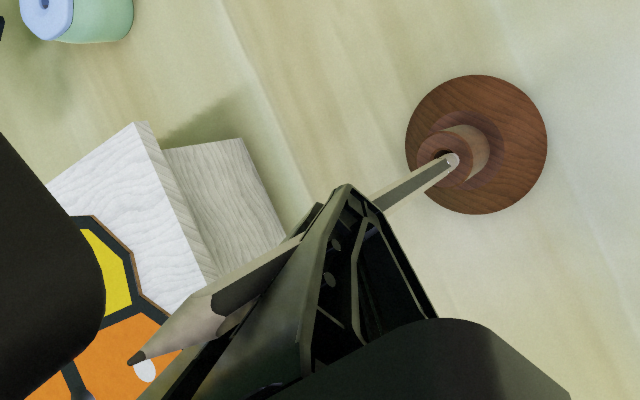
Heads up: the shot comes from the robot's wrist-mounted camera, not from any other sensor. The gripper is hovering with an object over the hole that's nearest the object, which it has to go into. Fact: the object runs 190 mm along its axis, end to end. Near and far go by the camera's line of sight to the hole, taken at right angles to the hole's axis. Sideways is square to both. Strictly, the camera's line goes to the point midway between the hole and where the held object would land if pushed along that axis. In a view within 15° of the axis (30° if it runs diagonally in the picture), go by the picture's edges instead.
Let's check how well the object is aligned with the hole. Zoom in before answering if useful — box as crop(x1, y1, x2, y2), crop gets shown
crop(420, 110, 520, 210)
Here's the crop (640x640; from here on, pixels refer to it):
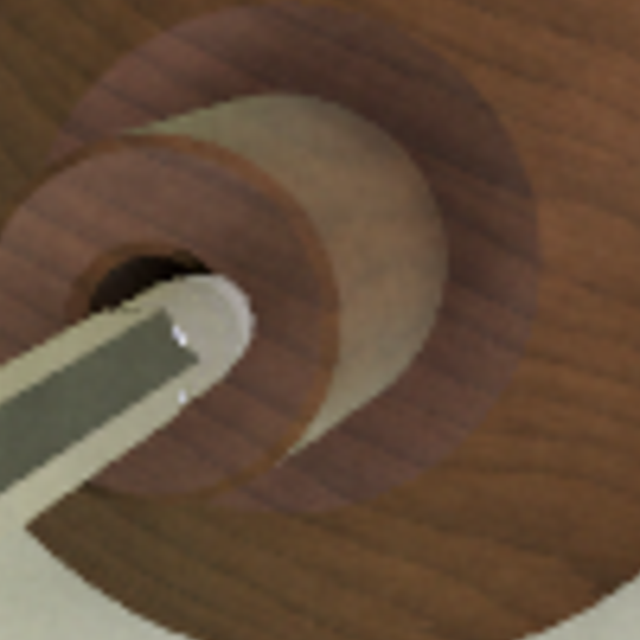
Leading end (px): (206, 321)
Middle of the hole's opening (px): (146, 323)
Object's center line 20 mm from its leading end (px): (135, 365)
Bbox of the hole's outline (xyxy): [73, 249, 220, 397]
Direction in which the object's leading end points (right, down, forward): [0.43, -0.20, 0.88]
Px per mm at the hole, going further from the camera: 14.3
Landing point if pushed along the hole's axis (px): (216, 316)
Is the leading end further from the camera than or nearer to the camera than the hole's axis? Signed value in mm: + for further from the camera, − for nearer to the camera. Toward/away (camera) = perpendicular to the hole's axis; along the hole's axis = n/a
-4.5
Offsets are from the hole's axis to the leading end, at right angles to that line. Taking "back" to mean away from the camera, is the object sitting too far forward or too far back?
too far forward
